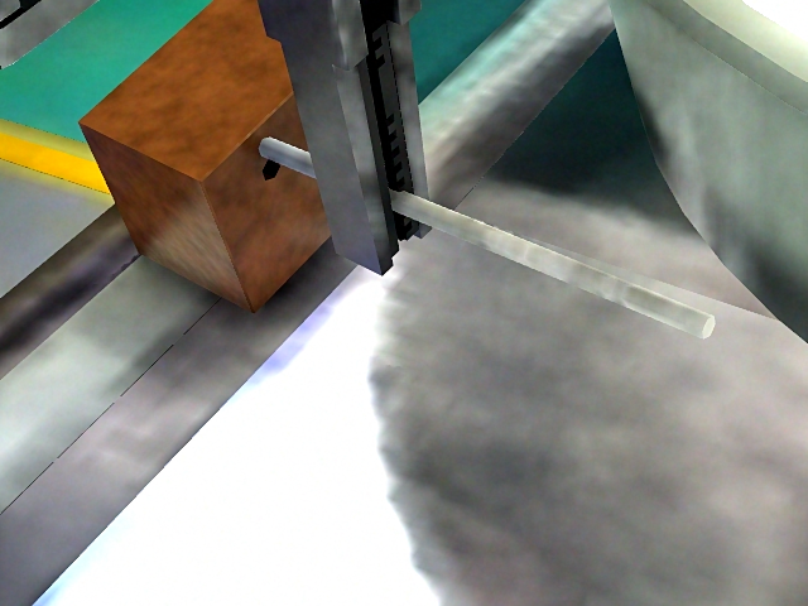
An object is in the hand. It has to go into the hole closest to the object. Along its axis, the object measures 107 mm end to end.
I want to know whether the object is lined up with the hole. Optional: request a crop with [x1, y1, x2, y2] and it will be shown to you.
[210, 80, 340, 210]
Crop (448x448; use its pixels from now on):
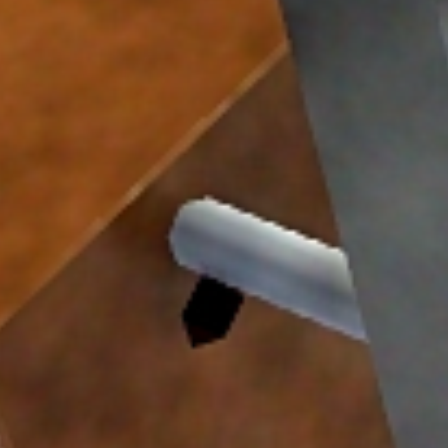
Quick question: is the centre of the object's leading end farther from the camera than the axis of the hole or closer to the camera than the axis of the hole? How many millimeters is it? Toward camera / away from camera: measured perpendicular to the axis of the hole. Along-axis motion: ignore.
closer, 5.2 mm
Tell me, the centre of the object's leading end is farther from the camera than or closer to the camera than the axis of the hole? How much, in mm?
closer, 5.2 mm
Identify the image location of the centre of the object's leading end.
(193,231)
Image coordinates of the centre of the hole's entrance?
(212,307)
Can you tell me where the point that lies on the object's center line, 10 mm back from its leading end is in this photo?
(313,280)
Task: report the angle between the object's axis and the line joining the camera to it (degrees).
50°
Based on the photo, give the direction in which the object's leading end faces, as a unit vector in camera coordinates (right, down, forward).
[-0.76, -0.34, 0.56]
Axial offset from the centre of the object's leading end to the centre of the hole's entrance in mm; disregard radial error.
0.3 mm
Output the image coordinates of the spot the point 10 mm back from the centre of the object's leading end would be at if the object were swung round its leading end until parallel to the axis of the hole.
(315,287)
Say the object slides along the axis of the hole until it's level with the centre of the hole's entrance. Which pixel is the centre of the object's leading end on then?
(190,229)
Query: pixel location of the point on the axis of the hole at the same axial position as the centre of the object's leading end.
(216,309)
